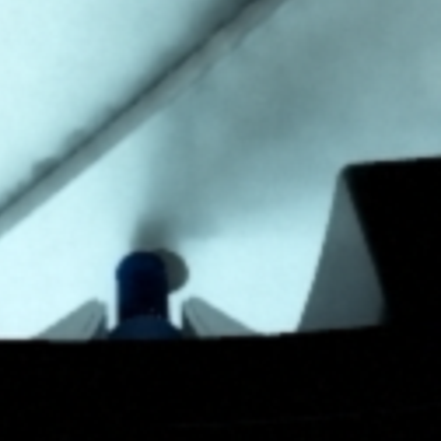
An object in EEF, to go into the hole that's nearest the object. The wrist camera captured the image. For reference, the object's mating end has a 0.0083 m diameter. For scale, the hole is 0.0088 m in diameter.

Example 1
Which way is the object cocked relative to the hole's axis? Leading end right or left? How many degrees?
Left, 8°
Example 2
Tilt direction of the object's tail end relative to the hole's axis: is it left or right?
Right
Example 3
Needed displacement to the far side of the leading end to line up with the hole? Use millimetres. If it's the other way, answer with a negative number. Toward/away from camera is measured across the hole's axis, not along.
+2.2
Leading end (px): (141, 269)
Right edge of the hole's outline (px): (188, 276)
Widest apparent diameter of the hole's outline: 54 px
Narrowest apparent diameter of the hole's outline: 43 px
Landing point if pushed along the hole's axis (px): (143, 258)
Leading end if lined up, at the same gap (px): (160, 283)
